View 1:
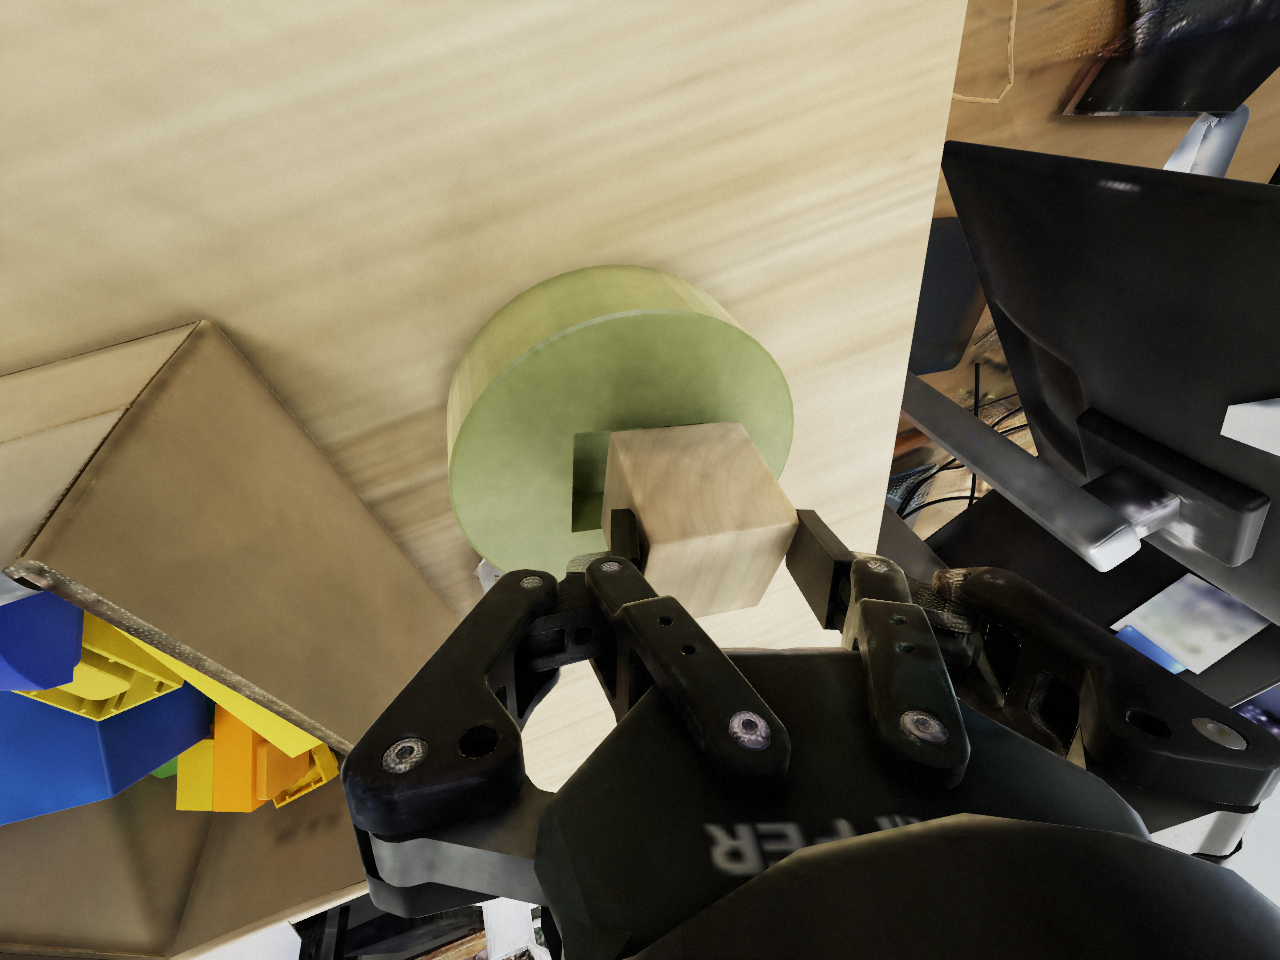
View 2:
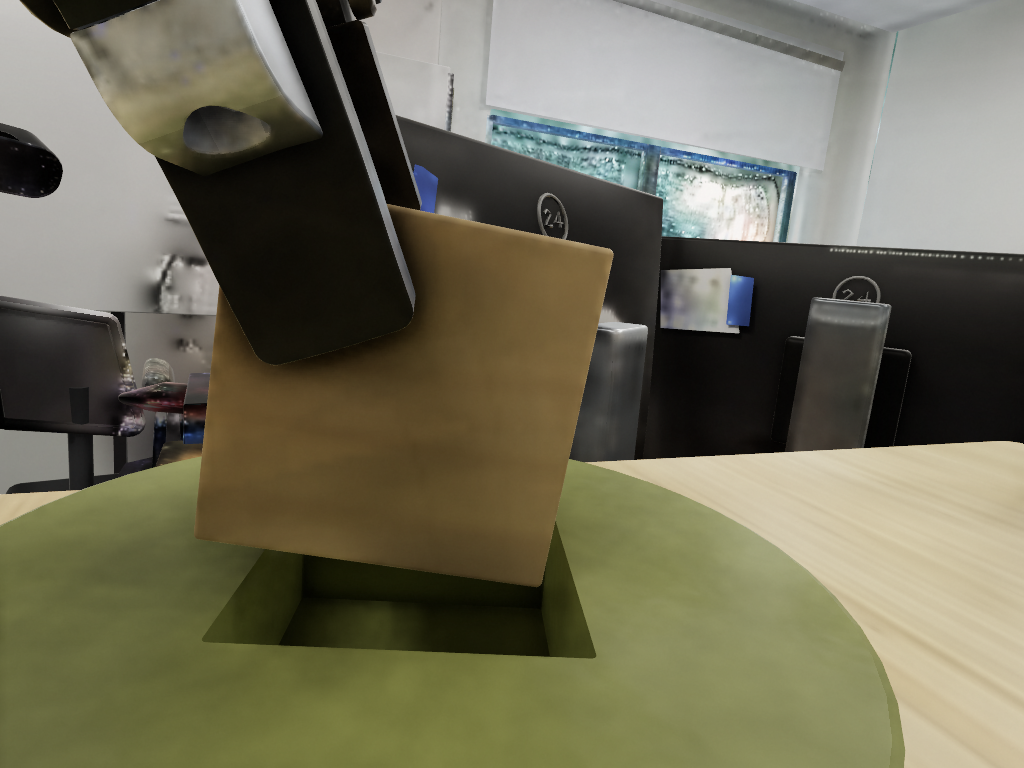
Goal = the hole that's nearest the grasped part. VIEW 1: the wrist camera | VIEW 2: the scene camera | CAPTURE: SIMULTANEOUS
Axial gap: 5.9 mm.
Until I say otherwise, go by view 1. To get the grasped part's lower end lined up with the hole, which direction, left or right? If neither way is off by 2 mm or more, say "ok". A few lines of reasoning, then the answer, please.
Leading end at [666, 474], hole at [634, 480]
Gap along the axis ≈ 5.9 mm
Pushed straight in, it lands at [661, 465]
Its miss has a component of 30.6 px right
Scale that way ≈ 2.44 px/mm
Offset = 30.6 / 2.44 = 12.5 mm
Answer: Left
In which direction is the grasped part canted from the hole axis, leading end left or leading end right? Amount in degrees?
Right, 3 degrees
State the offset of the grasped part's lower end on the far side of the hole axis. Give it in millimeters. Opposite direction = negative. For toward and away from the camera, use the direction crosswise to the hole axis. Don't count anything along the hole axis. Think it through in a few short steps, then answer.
View 1: leading end at [666, 474], hole at [634, 480]
View 2: leading end at [391, 499], hole at [419, 558]
Let g be the gap along the axis, d the offset away from view 1's camera, and s the offset to the right in view 1
s ≈ 12.6 mm
In view 1 it looks 2.9 mm out along the axis: 0.69 g + 0.72 d - 0.03 s = 2.9
In view 2 it looks -5.9 mm across the axis (right is positive): 0.92 d - 0.39 s = -5.9
Solving: g = 5.9 mm, d = -1.1 mm
Answer: -1.1
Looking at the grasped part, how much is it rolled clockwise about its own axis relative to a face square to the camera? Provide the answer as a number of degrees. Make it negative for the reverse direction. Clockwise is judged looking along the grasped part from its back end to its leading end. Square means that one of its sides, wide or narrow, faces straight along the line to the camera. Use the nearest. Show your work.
Across its leading end, its midline runs from [604, 481] to [724, 467]
Square to the camera, that would run from [608, 499] to [725, 448]
So it's rolled about 25° clockwise
Answer: 25
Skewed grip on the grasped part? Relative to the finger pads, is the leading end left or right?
Left
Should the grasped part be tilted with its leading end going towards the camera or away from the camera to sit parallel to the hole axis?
Away
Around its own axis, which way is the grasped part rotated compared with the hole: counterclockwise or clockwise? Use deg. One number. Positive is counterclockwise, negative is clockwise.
1
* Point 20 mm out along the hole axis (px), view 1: [649, 513]
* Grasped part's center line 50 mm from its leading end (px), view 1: [711, 578]
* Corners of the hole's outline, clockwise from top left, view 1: [573, 433], [704, 422], [683, 517], [571, 532]
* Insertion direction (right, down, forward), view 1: [-0.28, -0.63, 0.72]
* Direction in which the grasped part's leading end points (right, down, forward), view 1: [-0.27, -0.71, 0.65]
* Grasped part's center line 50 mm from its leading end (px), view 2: [436, 226]
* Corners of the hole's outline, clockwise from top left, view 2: [305, 493], [551, 507], [597, 658], [199, 642]
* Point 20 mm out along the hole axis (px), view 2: [426, 446]
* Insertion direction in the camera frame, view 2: [-0.09, 0.98, 0.19]
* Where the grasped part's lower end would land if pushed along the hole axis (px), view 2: [389, 529]
